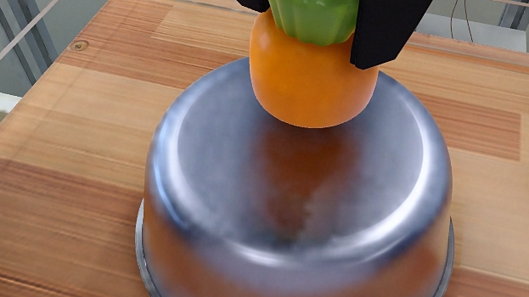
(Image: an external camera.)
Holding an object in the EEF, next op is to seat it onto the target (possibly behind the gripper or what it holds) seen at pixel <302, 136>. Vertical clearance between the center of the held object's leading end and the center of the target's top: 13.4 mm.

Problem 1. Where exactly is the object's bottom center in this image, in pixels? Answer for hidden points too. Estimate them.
(312, 82)
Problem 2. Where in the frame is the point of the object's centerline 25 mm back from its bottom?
(318, 16)
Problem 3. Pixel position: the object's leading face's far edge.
(314, 39)
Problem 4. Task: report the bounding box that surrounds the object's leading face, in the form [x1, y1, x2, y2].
[252, 39, 373, 130]
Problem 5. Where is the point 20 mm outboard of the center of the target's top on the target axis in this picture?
(304, 88)
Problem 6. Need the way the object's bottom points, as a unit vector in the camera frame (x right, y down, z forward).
[-0.07, 0.54, 0.84]
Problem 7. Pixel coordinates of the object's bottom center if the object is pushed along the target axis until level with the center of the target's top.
(310, 113)
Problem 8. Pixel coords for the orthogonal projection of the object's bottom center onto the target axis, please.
(303, 105)
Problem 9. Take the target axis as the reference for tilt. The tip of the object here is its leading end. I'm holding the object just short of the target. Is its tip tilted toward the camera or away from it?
Away from the camera.
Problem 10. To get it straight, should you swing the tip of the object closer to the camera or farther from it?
closer
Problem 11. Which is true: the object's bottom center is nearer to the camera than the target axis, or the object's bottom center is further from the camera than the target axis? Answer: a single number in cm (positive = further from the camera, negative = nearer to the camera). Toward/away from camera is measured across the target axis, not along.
+1.0
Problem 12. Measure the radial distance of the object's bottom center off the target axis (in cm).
1.1 cm
